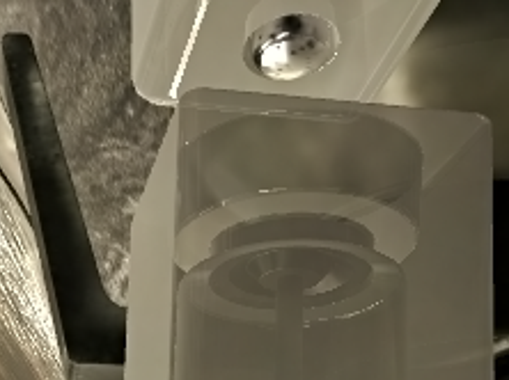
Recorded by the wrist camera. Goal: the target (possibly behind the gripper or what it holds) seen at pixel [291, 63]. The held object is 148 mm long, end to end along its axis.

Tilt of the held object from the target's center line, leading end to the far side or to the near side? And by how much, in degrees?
near side, 5 degrees
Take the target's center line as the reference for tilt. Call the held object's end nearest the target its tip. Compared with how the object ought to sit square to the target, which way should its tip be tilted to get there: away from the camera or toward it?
Away from the camera
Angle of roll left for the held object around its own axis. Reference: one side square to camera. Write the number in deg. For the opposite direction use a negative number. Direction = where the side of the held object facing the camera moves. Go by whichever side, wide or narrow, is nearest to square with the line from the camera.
-17
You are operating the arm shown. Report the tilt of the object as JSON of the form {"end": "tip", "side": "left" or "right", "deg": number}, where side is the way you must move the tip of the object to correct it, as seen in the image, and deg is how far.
{"end": "tip", "side": "left", "deg": 3}
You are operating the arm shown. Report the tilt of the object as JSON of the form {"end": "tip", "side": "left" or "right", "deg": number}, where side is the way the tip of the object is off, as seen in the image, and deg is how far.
{"end": "tip", "side": "right", "deg": 3}
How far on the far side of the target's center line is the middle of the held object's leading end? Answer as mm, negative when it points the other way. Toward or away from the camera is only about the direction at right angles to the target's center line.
-1
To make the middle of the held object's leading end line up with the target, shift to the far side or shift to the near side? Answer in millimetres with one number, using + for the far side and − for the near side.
1
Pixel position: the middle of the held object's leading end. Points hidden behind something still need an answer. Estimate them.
(292, 175)
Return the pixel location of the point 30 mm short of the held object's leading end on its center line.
(288, 348)
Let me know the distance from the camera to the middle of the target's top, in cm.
20.9 cm
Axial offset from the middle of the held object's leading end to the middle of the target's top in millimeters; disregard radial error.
22 mm
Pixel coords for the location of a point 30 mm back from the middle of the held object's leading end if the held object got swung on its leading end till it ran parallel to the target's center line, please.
(298, 341)
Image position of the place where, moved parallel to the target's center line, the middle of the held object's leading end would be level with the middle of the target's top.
(287, 60)
